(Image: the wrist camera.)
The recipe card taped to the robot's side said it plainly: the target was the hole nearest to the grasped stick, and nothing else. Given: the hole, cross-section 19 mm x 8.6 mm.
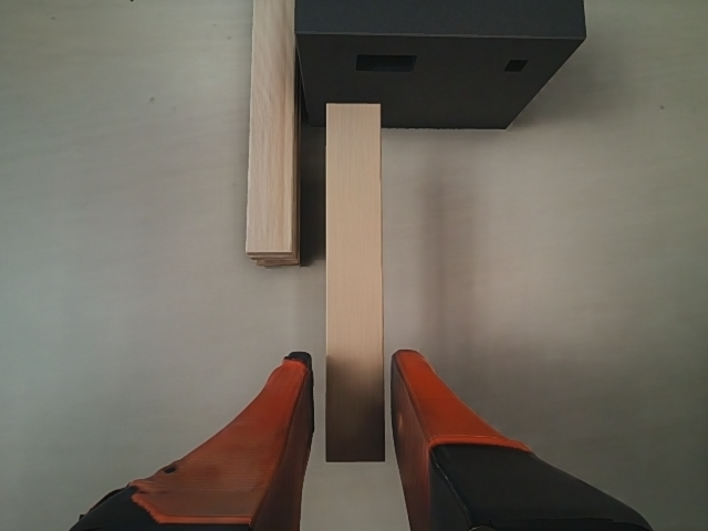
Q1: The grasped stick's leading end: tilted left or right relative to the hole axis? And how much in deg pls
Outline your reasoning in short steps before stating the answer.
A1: Leading end at [353, 107]
50 mm back along its center line: [354, 263]
If it were straight, that would be at [354, 262]
The difference has a component of 0.4 px left
At about 3.28 px/mm, that's 0.4 / 3.28 = 0.1 mm
Its tail end leans asin(0.1 / 50) = 0° that way
Answer: 0 deg

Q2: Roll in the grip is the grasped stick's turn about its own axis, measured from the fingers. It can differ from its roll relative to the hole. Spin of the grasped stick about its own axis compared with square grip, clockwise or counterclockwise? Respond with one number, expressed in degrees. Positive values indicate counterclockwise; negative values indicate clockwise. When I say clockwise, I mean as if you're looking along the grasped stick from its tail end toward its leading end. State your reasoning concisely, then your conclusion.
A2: Across its leading end, its midline runs from [326, 107] to [380, 107]
Square in the fingers, that would run from [326, 107] to [380, 107]
So it's rolled about 0°
Answer: 0

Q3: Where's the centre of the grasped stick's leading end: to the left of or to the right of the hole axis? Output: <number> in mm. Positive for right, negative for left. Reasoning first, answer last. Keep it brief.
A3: Leading end at [353, 107], hole at [385, 63]
Gap along the axis ≈ 15.2 mm
Pushed straight in, it lands at [353, 63]
Its miss has a component of 32.6 px left
Scale that way ≈ 3.09 px/mm
Offset = 32.6 / 3.09 = 10.6 mm
Answer: -10.6

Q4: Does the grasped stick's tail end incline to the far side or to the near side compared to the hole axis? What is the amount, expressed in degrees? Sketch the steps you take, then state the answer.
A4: If it were straight, the grasped stick would be seen about 61° from end-on
It's seen about 62° from end-on
Its tail end leans 62 - 61 = 1° to the far side, so its leading end points to the near side
Answer: 1 deg to the far side

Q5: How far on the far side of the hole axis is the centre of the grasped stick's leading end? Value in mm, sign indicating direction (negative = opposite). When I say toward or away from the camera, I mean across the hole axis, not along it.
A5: -0.6

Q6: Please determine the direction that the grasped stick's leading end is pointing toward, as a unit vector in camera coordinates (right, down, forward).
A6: [0.00, -0.99, 0.11]
